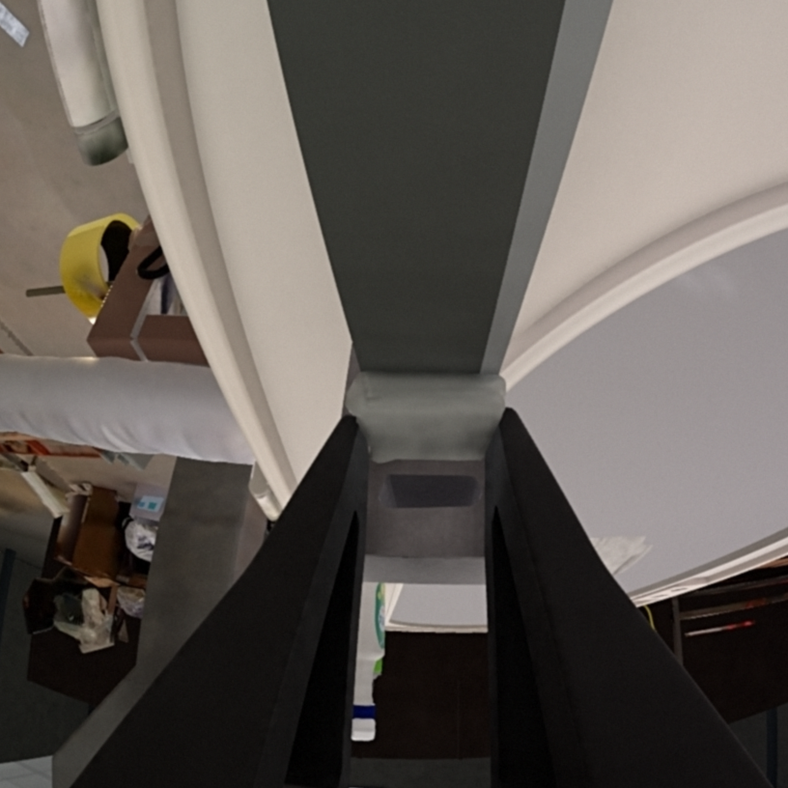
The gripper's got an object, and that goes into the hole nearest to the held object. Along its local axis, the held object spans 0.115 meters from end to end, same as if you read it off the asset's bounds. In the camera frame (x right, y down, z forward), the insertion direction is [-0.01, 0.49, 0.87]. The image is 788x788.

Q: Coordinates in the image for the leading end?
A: [428, 448]
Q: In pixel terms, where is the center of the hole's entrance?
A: [430, 491]
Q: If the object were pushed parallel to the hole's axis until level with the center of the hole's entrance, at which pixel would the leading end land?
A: [429, 493]
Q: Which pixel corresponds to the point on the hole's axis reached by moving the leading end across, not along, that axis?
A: [429, 447]
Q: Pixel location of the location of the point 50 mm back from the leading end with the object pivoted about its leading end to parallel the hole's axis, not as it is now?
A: [423, 227]
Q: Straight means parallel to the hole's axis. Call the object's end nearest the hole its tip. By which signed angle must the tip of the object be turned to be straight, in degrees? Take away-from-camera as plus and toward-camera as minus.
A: -10°
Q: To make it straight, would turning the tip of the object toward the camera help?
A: Yes
